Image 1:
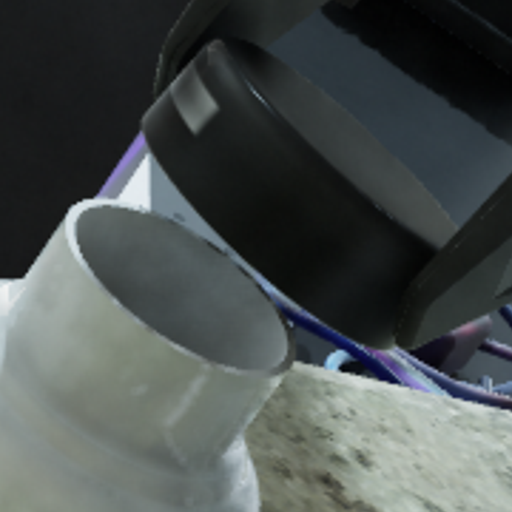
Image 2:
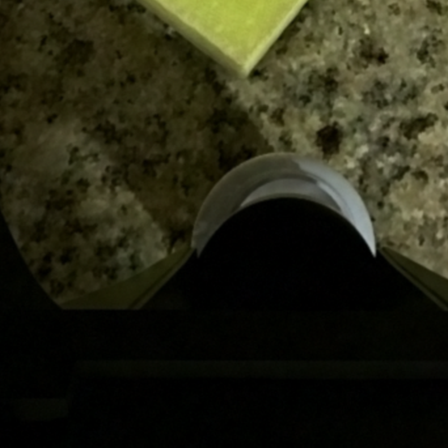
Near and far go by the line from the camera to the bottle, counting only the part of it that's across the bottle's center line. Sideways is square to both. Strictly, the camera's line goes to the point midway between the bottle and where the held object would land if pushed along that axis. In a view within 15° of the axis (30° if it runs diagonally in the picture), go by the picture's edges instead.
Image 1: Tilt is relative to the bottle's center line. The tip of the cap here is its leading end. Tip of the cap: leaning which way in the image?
Left
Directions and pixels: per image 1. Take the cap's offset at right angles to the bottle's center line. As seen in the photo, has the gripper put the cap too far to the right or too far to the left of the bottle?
It has put it too far to the right.
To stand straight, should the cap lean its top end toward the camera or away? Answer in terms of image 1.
toward
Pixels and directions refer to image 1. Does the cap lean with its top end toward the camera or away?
away
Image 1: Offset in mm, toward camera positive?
-8.8 mm
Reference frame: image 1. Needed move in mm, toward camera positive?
8.8 mm
